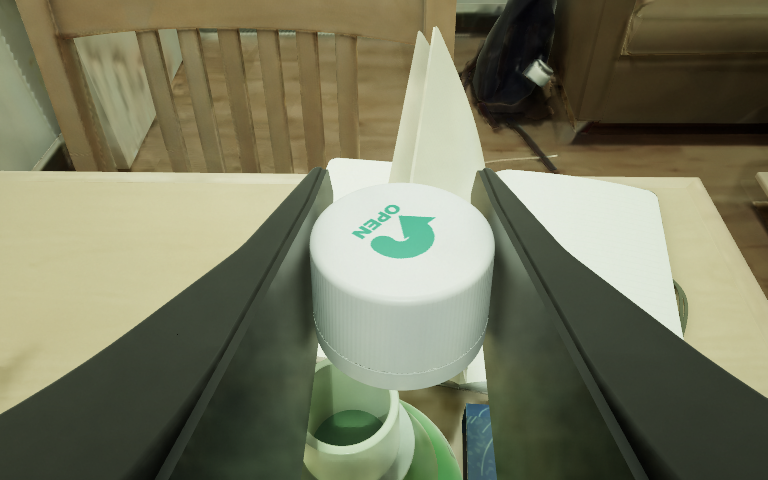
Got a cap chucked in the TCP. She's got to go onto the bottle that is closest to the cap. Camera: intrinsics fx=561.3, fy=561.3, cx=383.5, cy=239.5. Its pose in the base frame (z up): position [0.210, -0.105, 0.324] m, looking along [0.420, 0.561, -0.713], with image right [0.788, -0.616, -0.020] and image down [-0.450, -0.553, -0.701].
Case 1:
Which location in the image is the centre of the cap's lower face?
(400, 319)
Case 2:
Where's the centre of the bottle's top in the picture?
(344, 401)
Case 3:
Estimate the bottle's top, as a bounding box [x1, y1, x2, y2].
[289, 353, 399, 455]
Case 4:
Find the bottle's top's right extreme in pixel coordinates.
(399, 396)
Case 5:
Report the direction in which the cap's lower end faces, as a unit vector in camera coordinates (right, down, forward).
[0.01, 0.76, 0.65]
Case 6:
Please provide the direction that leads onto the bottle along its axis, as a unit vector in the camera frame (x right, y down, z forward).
[0.02, 0.70, 0.71]
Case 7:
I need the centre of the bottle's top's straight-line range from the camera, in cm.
13.4 cm
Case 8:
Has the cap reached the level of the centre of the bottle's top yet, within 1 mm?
no
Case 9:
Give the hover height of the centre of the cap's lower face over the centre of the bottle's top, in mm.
34.2
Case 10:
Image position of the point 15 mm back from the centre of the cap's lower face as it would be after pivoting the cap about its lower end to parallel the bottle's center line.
(400, 264)
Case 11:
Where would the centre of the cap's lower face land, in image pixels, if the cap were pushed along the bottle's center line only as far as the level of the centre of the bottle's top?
(400, 409)
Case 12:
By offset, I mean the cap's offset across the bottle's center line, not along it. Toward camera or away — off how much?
3.3 mm toward the camera.
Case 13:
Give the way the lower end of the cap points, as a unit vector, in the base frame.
[-0.06, -0.06, -1.00]
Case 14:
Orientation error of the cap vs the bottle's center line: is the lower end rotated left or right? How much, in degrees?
1 deg left
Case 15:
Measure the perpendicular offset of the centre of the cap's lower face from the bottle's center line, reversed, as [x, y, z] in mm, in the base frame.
[-8.6, 9.7, 0.0]
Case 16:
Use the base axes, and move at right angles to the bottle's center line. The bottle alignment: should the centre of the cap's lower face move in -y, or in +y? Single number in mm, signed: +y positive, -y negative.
9.7
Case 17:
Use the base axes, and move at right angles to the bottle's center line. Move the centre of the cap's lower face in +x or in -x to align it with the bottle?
-x
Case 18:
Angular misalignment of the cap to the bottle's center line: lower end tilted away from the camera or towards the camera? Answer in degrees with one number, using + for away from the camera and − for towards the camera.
-5
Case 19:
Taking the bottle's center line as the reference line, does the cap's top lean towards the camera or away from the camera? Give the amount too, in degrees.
5 deg away
